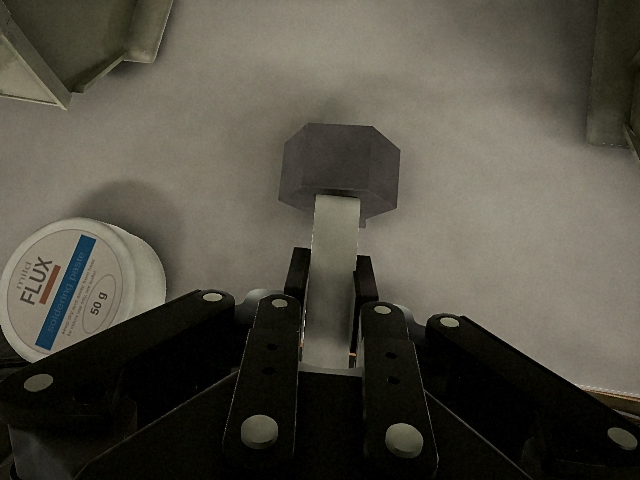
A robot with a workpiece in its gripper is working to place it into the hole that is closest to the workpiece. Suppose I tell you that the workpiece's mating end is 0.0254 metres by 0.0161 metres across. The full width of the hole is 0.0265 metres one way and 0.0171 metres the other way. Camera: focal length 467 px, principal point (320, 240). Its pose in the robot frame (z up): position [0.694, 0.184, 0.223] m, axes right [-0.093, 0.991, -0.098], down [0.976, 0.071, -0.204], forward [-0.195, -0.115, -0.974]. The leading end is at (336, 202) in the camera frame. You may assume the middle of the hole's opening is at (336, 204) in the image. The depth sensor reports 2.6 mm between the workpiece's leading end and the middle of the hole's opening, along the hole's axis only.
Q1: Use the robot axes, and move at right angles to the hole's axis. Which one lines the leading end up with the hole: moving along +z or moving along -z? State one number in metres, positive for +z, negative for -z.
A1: -0.0130
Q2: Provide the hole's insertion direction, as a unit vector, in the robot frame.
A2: [-1.00, 0.00, 0.00]
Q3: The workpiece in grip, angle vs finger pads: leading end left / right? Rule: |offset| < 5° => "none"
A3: none
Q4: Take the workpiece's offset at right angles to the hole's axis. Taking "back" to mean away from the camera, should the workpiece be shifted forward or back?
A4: back
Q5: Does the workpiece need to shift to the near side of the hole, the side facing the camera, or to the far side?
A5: far
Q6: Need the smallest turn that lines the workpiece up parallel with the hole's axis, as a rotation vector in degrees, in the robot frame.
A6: [0, -1, 0]
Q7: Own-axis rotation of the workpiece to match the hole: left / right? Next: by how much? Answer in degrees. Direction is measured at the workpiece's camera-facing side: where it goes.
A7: left, 6.4°
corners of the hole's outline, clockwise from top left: (312, 193), (357, 196), (357, 214), (318, 211)
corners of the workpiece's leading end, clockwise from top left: (316, 191), (361, 196), (354, 211), (315, 207)
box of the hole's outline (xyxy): [312, 193, 357, 214]
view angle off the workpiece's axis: 74.9°
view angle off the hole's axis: 74.3°
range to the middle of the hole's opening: 19.1 cm
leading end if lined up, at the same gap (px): (336, 210)
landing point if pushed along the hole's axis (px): (337, 195)
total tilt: 1.0°
